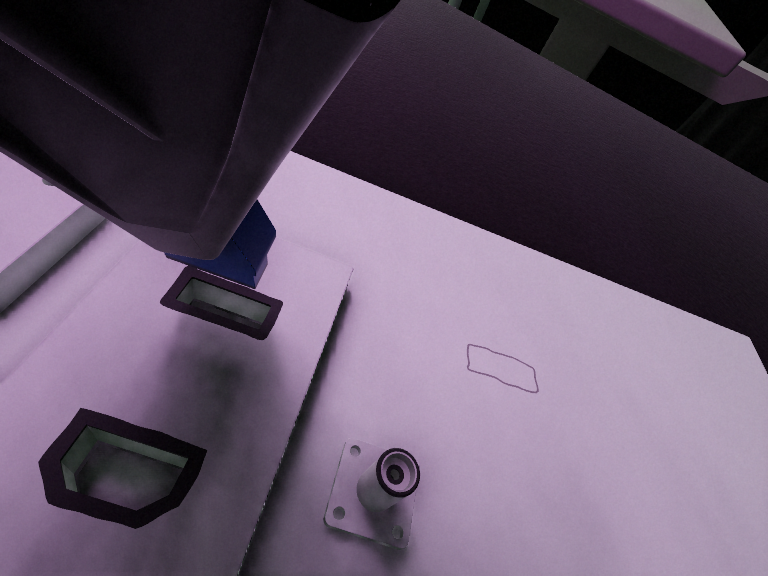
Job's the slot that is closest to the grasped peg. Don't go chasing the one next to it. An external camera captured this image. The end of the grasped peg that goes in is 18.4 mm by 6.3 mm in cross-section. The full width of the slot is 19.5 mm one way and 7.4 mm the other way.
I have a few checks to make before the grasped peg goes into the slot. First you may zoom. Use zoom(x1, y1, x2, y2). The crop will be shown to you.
zoom(130, 190, 300, 360)
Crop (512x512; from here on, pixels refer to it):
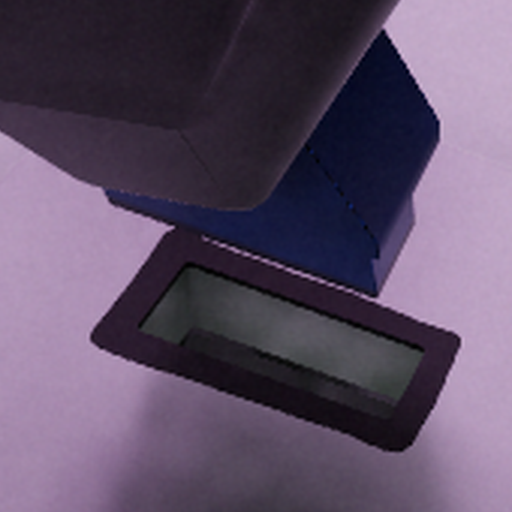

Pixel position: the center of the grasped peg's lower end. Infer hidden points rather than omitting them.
(266, 213)

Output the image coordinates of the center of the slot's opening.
(286, 339)

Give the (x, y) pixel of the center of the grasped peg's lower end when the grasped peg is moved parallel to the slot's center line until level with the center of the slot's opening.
(266, 328)

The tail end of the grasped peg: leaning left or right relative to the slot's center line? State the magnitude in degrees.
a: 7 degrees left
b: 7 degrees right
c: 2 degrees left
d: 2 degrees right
a

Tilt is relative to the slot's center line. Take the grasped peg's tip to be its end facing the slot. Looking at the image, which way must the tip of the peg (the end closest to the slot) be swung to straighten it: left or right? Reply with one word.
left

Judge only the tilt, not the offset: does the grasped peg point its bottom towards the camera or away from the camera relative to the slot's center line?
away

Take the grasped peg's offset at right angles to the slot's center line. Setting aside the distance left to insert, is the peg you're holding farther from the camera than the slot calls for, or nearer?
Farther

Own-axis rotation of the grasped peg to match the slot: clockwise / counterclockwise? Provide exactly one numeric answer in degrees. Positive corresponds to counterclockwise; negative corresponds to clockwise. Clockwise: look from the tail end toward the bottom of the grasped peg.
0

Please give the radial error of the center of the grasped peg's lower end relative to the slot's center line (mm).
1.7
